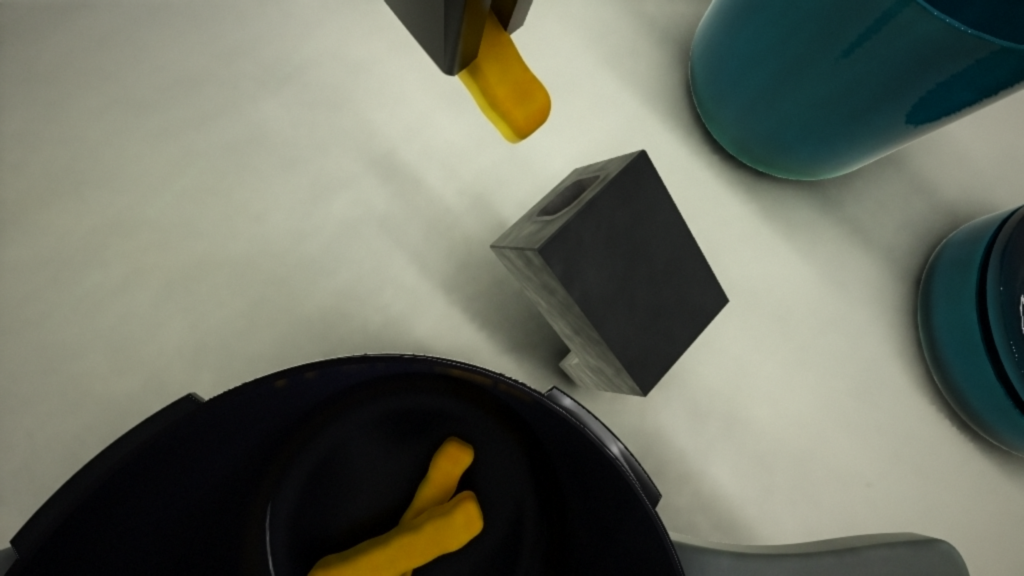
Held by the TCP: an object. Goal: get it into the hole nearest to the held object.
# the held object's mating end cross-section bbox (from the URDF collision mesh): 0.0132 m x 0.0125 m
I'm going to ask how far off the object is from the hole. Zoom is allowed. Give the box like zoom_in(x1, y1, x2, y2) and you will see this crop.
zoom_in(410, 0, 700, 290)
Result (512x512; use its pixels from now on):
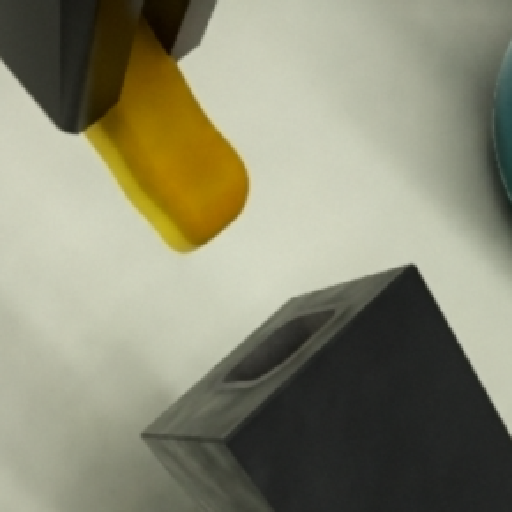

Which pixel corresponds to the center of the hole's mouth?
(277,347)

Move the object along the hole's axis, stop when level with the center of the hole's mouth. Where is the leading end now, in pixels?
(284,339)

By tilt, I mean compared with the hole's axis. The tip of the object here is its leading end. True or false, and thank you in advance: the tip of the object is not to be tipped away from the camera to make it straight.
True

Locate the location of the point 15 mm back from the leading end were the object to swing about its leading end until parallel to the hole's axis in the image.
(149,134)

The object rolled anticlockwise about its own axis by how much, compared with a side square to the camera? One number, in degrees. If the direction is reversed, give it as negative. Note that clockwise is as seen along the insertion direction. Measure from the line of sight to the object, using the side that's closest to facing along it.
+20

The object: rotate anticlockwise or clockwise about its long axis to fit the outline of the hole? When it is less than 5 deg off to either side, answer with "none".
Anticlockwise

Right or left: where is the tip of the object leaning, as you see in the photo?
left

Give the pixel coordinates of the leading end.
(216,236)

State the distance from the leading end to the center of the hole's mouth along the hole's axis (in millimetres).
16.9 mm

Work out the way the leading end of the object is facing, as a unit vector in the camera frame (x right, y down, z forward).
[0.56, 0.74, 0.38]

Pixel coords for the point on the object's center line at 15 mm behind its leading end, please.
(152,131)
